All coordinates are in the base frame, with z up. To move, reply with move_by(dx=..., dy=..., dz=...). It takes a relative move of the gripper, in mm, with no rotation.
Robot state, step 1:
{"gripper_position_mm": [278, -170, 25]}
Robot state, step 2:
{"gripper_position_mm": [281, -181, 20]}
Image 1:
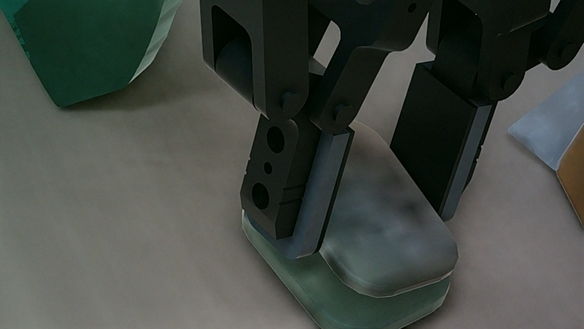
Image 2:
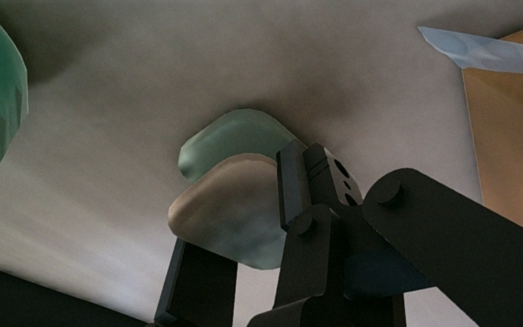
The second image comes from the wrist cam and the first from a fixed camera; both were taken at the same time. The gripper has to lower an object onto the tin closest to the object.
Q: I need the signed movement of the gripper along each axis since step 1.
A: [3, -11, -5]
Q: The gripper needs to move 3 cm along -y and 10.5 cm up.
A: move_by(dx=0, dy=-30, dz=105)
